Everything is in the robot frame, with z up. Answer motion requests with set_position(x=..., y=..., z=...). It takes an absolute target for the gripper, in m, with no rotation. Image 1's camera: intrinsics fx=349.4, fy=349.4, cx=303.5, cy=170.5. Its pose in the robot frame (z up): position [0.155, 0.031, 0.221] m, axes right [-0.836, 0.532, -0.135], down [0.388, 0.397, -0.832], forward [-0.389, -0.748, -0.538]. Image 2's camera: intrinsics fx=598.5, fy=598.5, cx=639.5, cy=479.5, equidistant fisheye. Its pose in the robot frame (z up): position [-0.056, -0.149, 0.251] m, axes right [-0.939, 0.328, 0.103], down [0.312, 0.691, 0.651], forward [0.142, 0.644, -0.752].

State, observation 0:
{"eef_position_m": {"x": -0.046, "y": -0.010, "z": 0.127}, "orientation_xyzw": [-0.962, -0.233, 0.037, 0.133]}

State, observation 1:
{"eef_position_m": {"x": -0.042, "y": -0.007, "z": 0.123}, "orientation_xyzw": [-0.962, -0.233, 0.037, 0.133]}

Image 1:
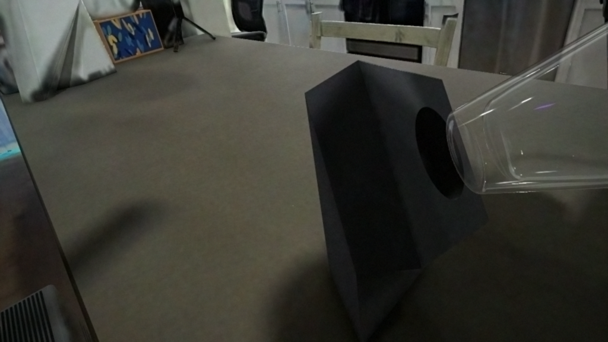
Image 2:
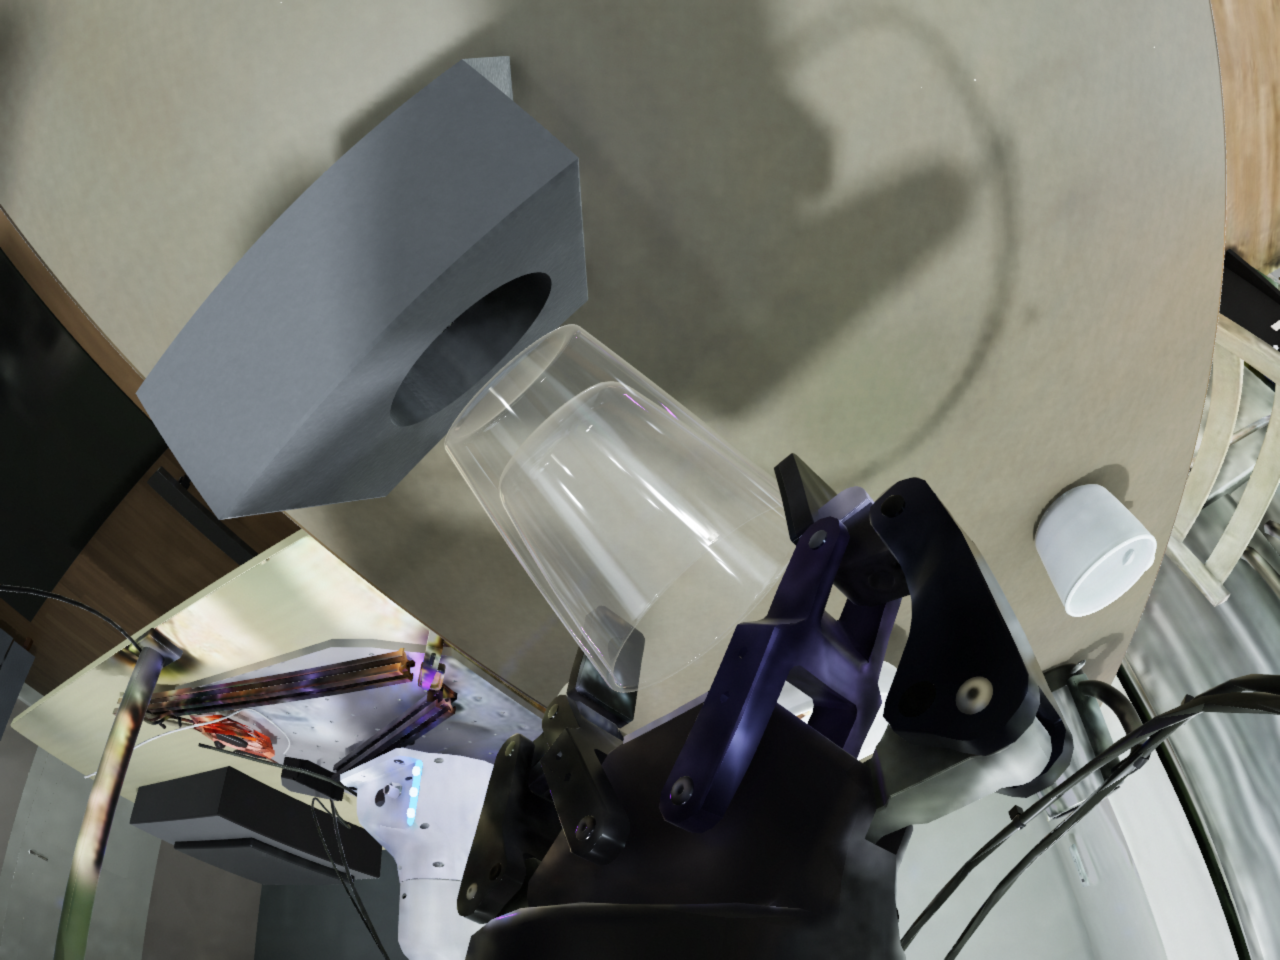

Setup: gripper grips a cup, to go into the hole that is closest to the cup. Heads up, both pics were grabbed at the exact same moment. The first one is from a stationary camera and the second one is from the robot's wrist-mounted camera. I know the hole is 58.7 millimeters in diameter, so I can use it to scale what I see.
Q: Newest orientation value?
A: [-0.962, -0.233, 0.037, 0.133]
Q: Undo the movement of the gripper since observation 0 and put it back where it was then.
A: set_position(x=-0.046, y=-0.010, z=0.127)
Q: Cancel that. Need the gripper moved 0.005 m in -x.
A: set_position(x=-0.047, y=-0.007, z=0.123)
